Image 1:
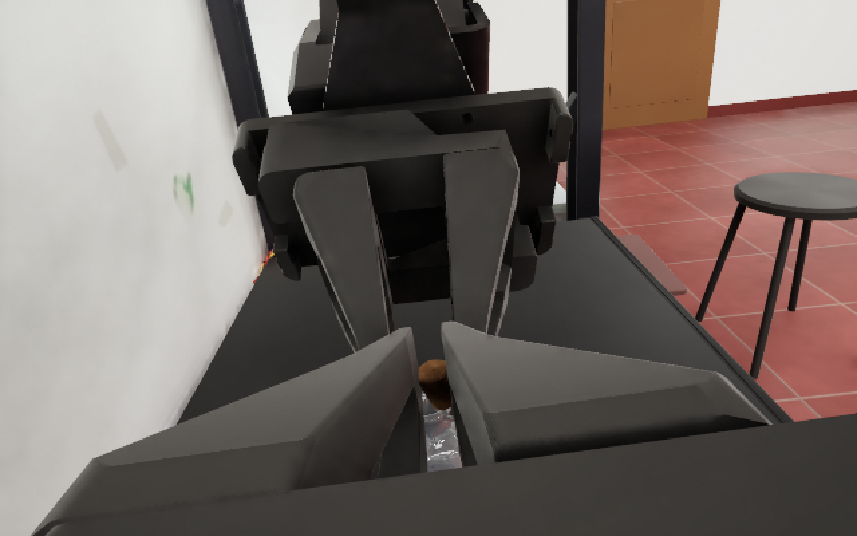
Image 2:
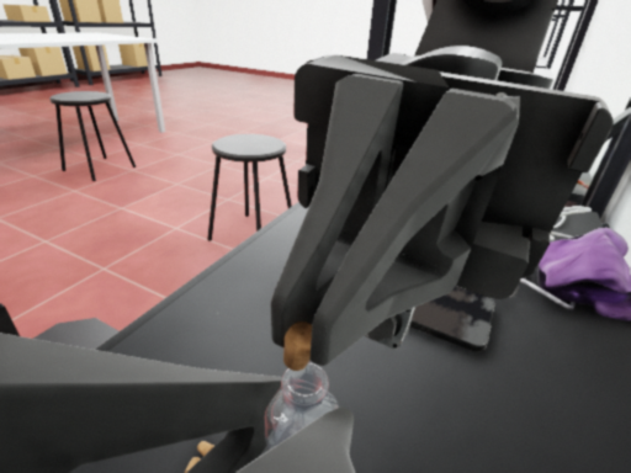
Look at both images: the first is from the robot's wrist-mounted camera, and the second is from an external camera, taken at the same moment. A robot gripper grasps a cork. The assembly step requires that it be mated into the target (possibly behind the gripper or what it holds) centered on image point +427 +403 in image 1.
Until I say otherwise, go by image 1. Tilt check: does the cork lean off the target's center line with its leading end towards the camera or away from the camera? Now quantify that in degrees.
away, 2°

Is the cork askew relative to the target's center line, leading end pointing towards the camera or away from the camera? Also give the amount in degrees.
away, 2°

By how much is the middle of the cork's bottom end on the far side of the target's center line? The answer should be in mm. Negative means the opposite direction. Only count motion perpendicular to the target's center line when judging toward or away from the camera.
-2.0

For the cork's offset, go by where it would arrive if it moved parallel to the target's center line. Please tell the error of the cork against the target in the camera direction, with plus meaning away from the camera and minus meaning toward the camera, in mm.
-2.0 mm

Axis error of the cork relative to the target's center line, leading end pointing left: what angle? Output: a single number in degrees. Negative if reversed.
-12

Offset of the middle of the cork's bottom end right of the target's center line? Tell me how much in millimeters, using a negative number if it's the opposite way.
+4.0
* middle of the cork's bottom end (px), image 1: [445, 403]
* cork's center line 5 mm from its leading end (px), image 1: [438, 386]
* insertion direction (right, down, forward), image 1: [0.10, 0.90, 0.43]
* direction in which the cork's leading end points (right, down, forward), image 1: [0.31, 0.84, 0.45]
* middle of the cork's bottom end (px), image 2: [294, 362]
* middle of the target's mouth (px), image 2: [305, 379]
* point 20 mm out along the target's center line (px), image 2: [309, 311]
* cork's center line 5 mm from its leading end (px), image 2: [299, 348]
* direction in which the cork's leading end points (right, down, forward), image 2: [-0.26, 0.79, 0.56]
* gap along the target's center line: 1.1 mm
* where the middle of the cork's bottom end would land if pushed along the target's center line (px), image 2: [294, 365]
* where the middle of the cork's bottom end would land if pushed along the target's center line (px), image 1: [445, 407]
